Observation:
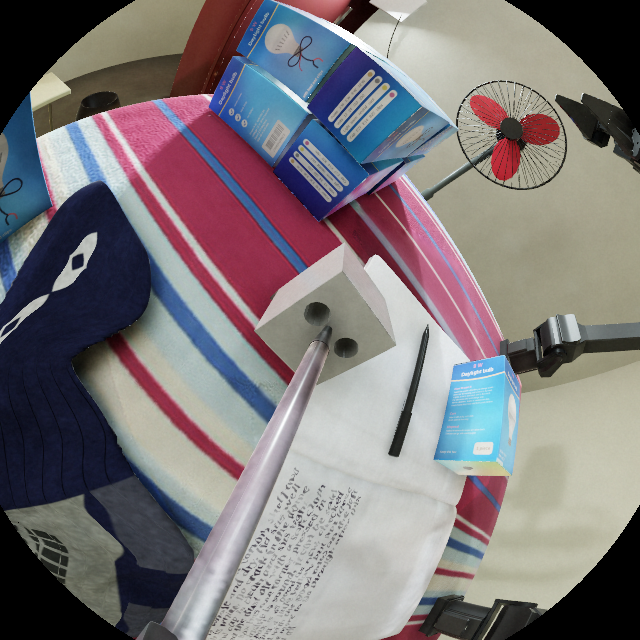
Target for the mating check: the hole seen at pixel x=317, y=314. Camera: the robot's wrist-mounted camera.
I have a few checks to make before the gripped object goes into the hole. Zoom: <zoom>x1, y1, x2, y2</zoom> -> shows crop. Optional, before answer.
<zoom>250, 270, 380, 400</zoom>
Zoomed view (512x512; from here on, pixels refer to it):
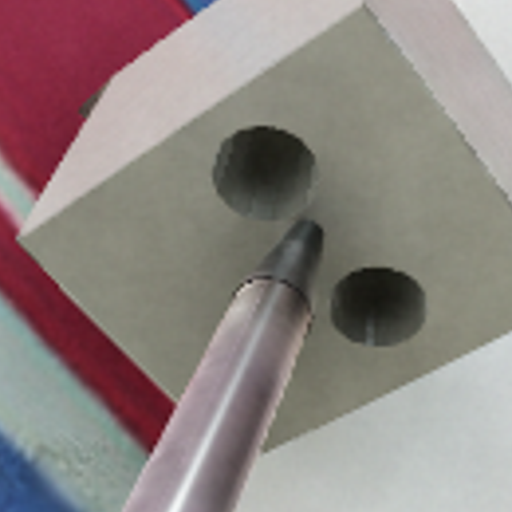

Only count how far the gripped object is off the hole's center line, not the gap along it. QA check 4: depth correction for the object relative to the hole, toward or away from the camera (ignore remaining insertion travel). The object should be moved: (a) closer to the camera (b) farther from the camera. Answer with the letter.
a

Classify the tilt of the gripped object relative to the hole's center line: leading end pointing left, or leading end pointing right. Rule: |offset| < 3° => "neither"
Right

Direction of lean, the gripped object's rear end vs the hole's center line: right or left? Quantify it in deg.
8° left

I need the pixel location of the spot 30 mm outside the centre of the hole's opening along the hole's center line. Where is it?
(221, 355)

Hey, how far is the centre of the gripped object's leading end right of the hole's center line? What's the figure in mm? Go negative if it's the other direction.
5.7

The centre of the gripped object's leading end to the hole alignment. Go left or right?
Left

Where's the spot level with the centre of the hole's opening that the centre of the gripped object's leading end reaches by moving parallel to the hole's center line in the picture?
(309, 226)

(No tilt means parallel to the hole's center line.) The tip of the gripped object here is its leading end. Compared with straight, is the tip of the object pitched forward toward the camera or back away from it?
The tip is pitched back away from the camera.

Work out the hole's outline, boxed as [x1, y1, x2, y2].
[210, 125, 320, 222]

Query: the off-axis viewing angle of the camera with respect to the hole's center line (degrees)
30

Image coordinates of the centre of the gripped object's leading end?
(308, 231)

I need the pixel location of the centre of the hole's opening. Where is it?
(265, 175)
